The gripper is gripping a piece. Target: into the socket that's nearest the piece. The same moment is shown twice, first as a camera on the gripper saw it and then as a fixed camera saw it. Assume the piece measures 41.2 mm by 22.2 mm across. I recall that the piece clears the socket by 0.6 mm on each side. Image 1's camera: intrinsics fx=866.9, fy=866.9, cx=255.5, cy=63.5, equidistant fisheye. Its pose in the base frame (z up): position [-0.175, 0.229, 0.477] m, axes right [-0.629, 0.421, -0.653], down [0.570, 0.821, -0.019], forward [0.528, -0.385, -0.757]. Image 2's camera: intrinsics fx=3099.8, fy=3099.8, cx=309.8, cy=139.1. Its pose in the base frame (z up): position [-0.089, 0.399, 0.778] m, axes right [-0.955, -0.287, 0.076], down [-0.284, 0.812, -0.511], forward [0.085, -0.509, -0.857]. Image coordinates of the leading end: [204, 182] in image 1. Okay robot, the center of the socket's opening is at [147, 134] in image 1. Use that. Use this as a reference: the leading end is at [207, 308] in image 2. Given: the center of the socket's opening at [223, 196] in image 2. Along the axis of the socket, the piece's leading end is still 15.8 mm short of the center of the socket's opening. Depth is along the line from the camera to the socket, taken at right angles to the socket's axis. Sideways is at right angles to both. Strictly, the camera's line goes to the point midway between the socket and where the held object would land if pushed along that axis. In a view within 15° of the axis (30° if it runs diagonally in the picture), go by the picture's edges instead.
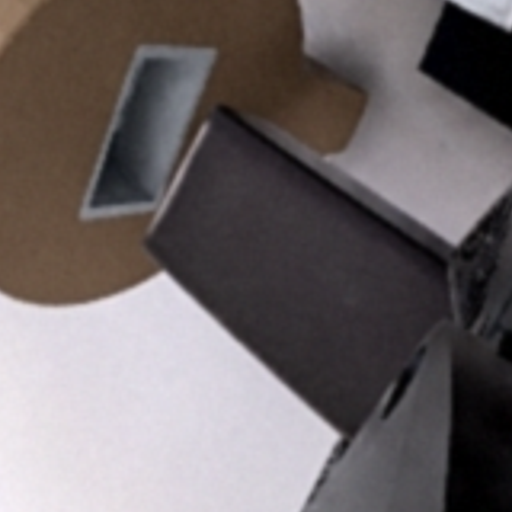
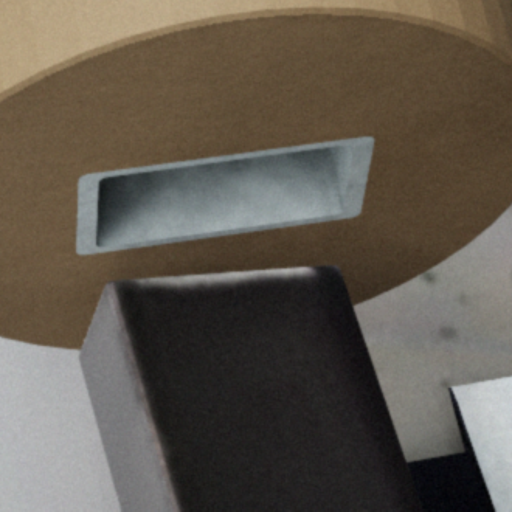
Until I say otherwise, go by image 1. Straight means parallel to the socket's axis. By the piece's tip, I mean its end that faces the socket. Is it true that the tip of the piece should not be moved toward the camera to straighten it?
No

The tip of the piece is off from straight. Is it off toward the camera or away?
away

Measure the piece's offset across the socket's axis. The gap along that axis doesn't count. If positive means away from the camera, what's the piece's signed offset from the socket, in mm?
+10.1 mm

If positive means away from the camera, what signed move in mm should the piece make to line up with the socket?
-10.1 mm

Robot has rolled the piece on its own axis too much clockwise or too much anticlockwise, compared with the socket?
clockwise

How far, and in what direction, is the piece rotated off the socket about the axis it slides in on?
13 degrees clockwise

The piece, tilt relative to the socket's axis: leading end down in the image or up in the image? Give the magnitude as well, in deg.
0°
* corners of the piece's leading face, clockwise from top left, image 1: [213, 100], [270, 120], [197, 256], [136, 246]
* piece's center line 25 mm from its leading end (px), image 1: [268, 234]
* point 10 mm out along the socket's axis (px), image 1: [172, 155]
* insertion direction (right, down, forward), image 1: [-0.67, -0.45, 0.59]
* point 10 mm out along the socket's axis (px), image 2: [234, 248]
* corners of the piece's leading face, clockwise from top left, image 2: [104, 277], [340, 261], [304, 337], [75, 356]
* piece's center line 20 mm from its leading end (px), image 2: [239, 409]
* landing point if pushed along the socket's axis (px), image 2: [190, 226]
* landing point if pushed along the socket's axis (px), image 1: [166, 150]
